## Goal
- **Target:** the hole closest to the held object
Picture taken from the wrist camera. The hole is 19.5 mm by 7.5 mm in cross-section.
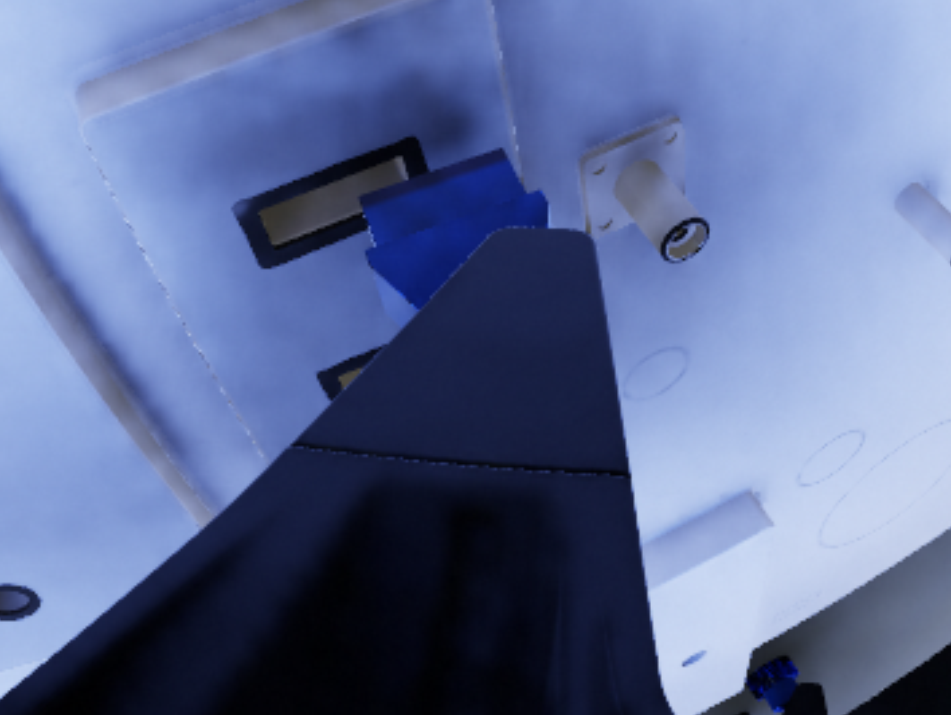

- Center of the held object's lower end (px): (435, 189)
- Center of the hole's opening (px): (337, 204)
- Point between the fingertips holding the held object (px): (539, 266)
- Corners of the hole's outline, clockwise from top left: (257, 211), (403, 154), (415, 196), (274, 251)
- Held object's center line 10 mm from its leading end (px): (460, 248)
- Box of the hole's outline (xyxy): [257, 154, 415, 251]
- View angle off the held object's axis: 48 degrees
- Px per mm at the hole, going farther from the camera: 5.9
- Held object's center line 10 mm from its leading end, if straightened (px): (465, 242)
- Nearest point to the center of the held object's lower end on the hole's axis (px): (350, 232)
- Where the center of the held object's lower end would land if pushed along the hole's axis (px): (419, 162)
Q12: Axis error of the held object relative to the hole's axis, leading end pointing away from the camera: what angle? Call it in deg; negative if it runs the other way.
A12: -4
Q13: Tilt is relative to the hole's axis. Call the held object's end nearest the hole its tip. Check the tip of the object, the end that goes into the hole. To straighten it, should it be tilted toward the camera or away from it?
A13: Away from it
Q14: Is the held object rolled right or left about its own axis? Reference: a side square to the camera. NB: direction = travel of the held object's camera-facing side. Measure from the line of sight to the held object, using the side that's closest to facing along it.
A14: Right
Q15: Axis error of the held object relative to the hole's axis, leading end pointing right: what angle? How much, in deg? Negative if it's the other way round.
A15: 5
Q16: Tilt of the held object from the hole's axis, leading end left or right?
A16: Right
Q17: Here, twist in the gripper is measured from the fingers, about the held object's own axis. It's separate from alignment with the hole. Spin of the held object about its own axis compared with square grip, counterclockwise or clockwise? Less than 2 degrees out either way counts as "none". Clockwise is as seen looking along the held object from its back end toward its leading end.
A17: none
